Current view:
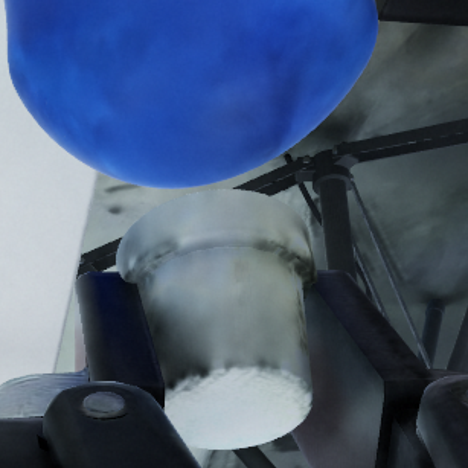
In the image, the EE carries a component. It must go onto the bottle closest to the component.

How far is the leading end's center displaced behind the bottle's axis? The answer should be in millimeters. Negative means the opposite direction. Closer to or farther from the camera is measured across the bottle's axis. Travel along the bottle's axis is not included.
-1.6

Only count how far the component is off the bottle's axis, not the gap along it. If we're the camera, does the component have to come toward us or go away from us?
away from us

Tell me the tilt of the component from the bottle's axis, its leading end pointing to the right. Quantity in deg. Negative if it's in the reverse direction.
-3

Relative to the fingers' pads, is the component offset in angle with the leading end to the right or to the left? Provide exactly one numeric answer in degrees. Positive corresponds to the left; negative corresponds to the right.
-1

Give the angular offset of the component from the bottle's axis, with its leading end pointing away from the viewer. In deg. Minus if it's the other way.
5

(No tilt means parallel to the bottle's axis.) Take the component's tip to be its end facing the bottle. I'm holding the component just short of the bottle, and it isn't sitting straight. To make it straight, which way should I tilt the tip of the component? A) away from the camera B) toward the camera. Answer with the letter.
B

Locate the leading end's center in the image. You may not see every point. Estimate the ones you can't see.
[212, 252]

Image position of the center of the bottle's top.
[208, 152]

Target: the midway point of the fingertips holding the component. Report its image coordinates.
[207, 340]

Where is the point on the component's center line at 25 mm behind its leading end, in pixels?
[233, 413]

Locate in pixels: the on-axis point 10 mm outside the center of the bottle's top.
[212, 211]

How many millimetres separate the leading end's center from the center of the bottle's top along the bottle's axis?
17.6 mm

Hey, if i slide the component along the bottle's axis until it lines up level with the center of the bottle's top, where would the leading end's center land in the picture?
[205, 146]

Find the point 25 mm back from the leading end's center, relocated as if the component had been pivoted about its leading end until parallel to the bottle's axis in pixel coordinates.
[222, 422]
